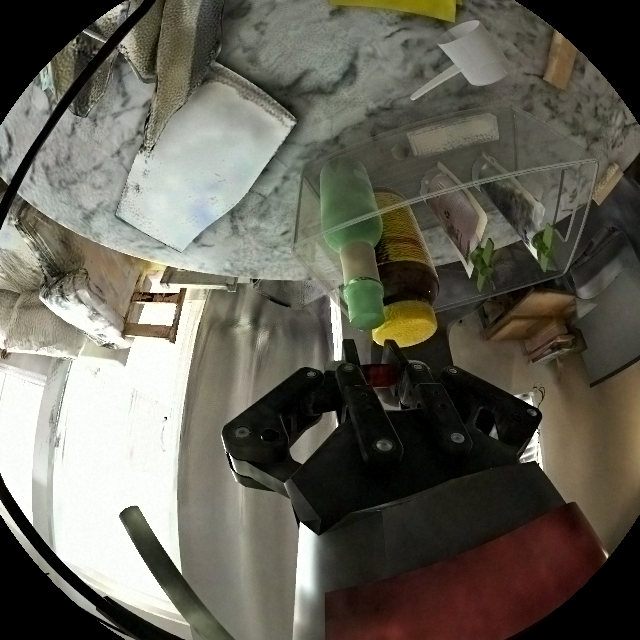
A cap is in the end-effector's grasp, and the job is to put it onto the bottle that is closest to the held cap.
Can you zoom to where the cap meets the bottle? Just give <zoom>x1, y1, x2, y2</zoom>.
<zoom>310, 300, 420, 410</zoom>
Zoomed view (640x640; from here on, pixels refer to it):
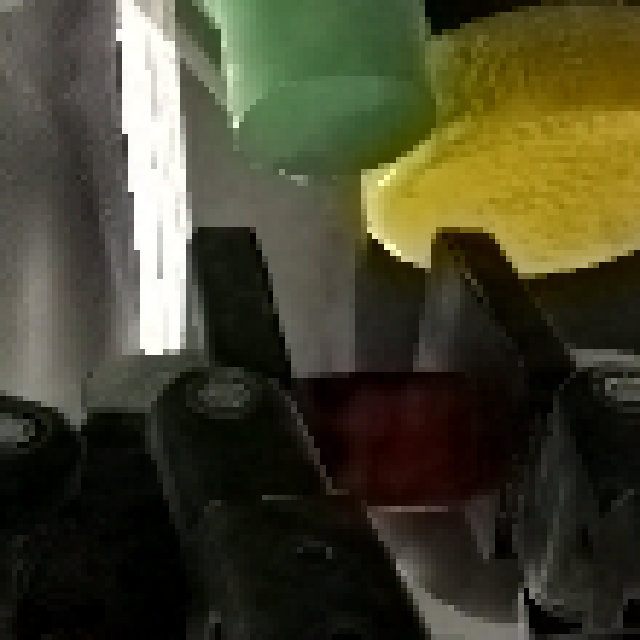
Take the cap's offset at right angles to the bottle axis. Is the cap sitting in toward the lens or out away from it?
out
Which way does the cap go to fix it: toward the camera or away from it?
Toward the camera, 12.5 mm.
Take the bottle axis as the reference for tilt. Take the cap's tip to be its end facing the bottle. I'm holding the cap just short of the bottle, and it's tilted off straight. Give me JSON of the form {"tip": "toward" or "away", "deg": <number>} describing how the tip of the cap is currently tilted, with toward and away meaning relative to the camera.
{"tip": "toward", "deg": 14}
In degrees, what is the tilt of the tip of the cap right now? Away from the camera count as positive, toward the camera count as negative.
-14°
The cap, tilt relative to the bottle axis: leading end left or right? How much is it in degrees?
right, 4°
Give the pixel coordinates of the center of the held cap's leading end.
(360, 383)
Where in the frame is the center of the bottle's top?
(336, 128)
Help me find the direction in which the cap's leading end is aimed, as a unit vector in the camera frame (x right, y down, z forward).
[0.00, -0.96, 0.27]
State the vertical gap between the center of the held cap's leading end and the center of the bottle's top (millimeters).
23.5 mm
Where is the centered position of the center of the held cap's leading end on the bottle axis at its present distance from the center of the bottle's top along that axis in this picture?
(362, 339)
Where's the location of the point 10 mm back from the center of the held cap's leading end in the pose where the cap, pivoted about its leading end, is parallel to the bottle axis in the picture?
(369, 475)
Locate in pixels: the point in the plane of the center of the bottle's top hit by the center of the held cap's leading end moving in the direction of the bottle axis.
(337, 184)
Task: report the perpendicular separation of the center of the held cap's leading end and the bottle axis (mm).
12.6 mm
